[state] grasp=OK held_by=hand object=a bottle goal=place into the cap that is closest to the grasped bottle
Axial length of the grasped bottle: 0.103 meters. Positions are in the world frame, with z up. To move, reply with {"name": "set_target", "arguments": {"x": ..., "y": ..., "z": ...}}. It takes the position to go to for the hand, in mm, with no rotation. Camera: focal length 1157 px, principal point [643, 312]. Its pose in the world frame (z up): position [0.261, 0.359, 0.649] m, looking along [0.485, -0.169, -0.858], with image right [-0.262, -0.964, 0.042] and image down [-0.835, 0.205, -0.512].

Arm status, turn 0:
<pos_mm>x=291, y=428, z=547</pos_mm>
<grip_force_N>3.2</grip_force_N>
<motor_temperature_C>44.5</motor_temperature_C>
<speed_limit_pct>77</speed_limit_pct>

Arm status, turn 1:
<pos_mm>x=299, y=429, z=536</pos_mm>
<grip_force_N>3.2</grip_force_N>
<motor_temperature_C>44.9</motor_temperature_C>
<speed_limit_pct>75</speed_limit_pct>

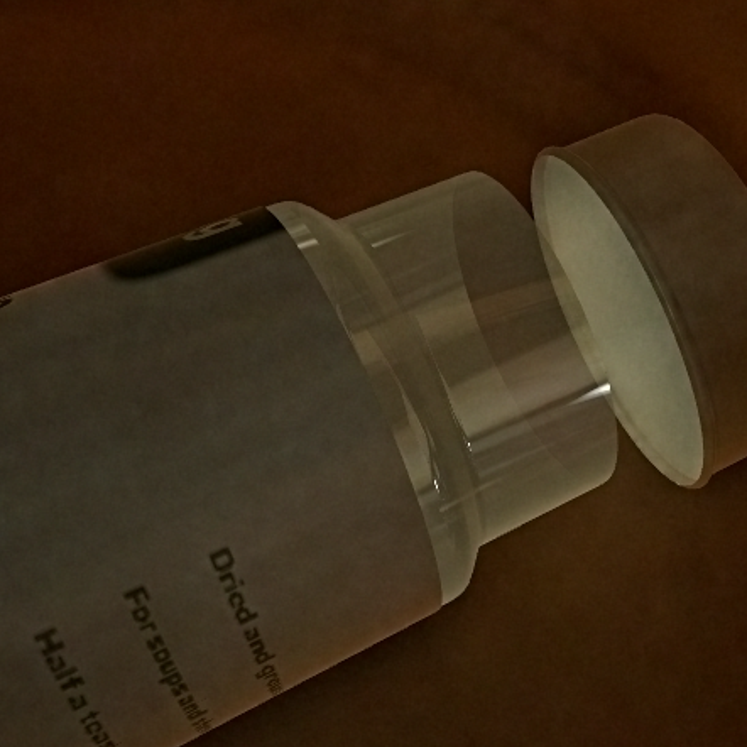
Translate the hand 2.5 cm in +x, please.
{"name": "set_target", "arguments": {"x": 324, "y": 429, "z": 536}}
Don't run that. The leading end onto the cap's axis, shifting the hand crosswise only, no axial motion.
{"name": "set_target", "arguments": {"x": 297, "y": 429, "z": 534}}
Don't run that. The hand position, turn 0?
x=291, y=428, z=547
